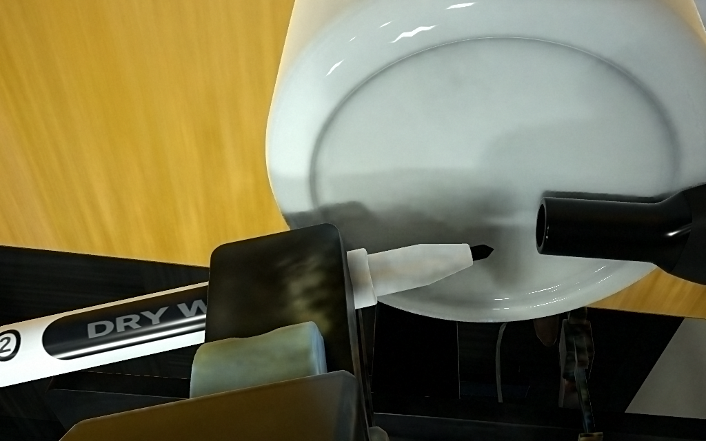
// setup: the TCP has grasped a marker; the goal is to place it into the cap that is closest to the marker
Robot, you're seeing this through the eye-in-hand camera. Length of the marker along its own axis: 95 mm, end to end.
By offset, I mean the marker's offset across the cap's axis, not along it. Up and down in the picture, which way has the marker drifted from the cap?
Down
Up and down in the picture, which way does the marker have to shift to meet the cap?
Up
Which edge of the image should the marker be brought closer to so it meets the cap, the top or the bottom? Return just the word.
top
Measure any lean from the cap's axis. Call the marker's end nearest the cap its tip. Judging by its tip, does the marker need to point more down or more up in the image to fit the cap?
down
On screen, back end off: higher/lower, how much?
Lower, 16°
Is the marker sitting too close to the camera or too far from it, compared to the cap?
Too close
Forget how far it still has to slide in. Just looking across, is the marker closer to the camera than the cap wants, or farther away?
closer
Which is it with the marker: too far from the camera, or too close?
Too close to the camera, 3.4 mm.
